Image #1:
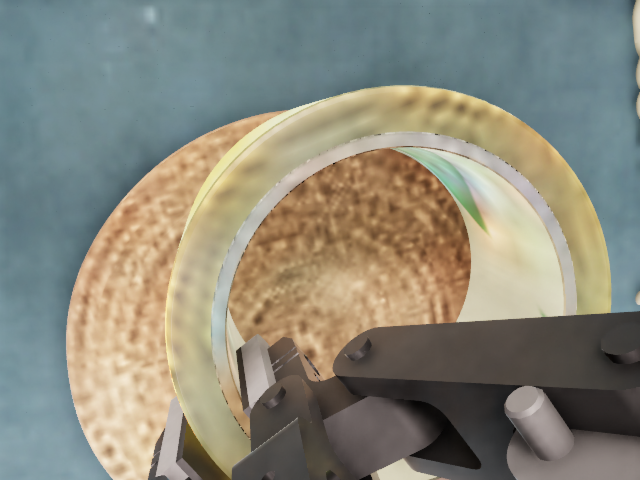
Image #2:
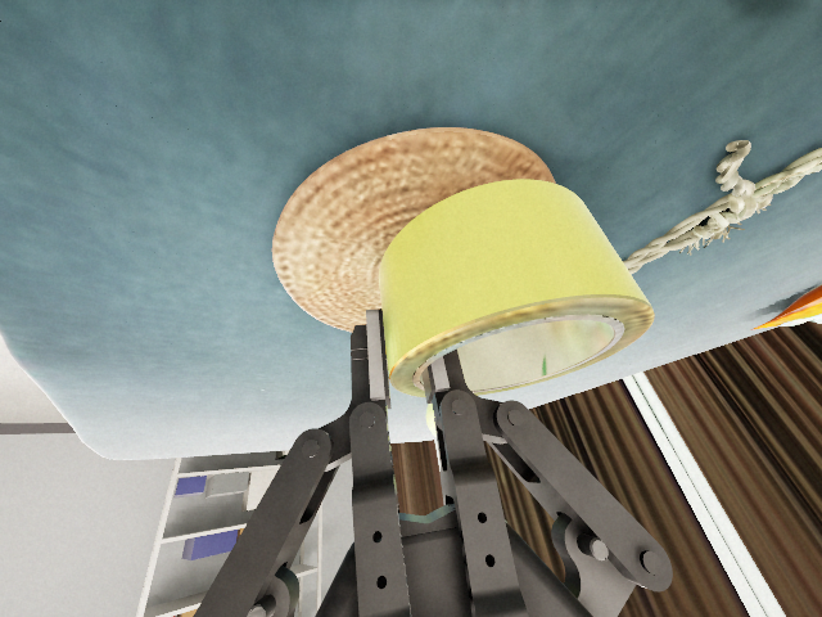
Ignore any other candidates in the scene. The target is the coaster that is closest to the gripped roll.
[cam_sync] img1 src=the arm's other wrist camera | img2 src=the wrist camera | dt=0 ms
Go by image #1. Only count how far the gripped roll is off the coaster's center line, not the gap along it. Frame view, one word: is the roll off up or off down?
up
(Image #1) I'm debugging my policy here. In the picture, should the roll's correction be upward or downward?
Downward
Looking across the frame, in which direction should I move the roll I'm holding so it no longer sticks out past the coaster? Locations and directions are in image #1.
To the left.
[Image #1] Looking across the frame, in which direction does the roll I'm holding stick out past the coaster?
To the right.
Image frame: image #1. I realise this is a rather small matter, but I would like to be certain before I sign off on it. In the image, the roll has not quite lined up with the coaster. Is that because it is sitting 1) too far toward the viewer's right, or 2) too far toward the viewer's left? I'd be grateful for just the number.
1
